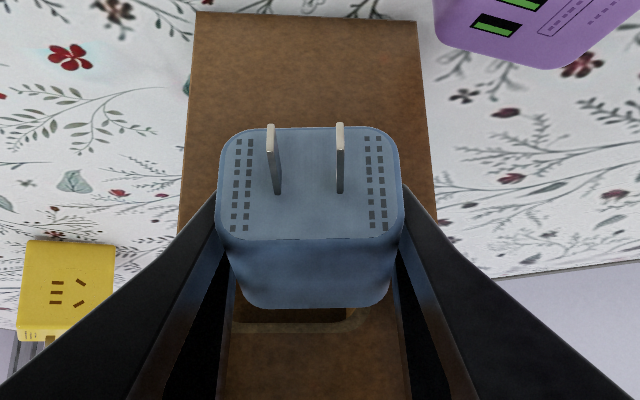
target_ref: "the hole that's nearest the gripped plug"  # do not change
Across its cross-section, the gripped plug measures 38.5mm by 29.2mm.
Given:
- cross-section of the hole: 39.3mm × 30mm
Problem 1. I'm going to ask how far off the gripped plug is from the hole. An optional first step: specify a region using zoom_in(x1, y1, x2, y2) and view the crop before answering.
zoom_in(130, 50, 460, 380)
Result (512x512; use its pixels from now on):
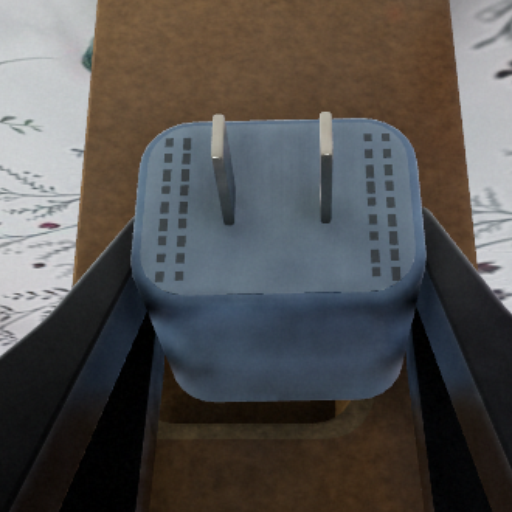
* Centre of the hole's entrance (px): (244, 339)
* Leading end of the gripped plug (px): (286, 322)
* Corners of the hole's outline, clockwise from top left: (138, 259), (350, 262), (357, 423), (129, 423)
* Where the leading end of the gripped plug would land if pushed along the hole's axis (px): (283, 334)

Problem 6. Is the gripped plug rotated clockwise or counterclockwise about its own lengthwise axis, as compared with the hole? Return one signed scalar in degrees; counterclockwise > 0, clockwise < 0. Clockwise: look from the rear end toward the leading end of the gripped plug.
-0.6

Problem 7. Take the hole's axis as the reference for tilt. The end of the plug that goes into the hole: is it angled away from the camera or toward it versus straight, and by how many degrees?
Toward the camera, 5.3°

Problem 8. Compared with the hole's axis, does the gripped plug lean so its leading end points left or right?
Right

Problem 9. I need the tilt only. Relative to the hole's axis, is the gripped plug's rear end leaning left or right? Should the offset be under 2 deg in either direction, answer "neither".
Left

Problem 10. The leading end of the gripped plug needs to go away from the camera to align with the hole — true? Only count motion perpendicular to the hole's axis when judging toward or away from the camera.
No

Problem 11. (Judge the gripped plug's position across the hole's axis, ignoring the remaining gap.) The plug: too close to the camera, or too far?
Too far
